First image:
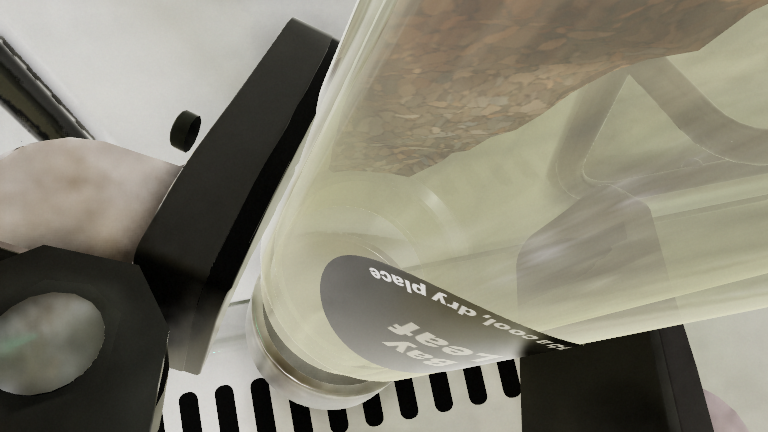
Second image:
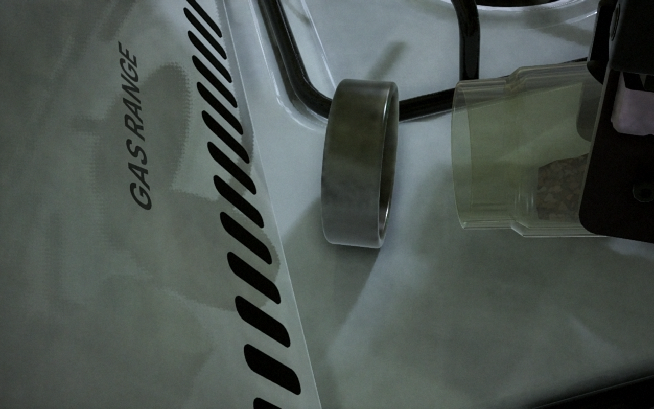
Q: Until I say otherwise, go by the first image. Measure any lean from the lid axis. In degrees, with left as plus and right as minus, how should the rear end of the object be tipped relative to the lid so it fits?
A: +2°
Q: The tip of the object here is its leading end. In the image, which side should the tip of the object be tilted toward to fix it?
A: Right
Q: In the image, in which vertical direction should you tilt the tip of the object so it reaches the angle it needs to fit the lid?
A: Down
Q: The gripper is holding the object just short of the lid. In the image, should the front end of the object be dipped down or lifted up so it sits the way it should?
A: down
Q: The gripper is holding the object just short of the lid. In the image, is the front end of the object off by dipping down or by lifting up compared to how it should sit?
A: up
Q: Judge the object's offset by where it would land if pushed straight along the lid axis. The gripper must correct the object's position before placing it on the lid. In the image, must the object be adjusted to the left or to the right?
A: To the right
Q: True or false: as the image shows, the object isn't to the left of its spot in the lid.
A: False
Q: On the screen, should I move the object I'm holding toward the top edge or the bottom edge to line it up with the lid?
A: top
